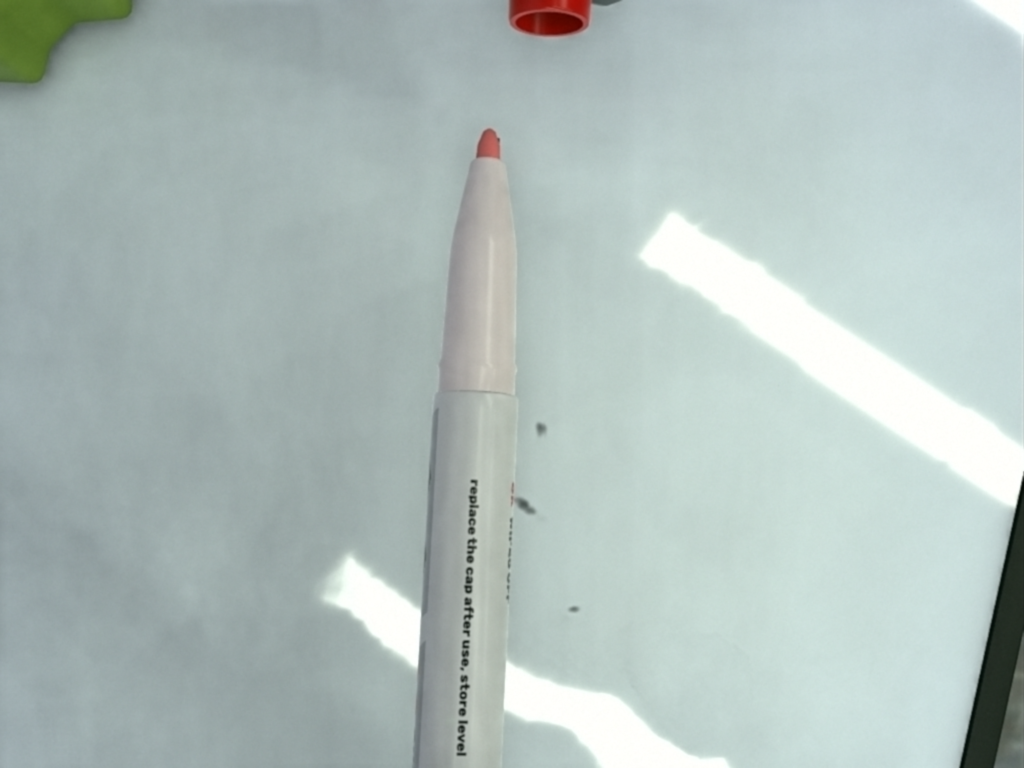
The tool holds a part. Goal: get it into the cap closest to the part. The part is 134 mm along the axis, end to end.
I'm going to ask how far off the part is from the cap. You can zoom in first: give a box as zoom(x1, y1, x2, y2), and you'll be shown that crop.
zoom(170, 0, 630, 460)
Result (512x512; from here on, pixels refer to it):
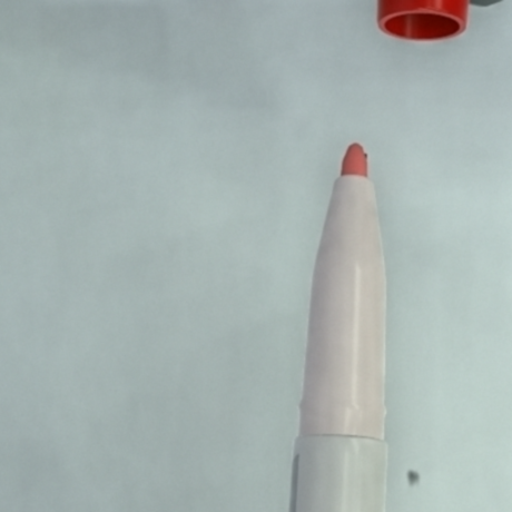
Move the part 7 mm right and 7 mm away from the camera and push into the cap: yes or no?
No. Swing the part's back end 8° away from the camera, pivoting on its leading end. Then make that move, and guide it straight in.
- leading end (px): (356, 144)
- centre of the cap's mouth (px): (422, 26)
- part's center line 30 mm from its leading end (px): (342, 414)
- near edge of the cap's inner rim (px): (423, 12)
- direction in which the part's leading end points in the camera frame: [0.05, -0.99, 0.12]
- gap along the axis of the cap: 15 mm
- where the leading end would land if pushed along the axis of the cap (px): (360, 3)
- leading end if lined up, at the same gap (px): (417, 159)
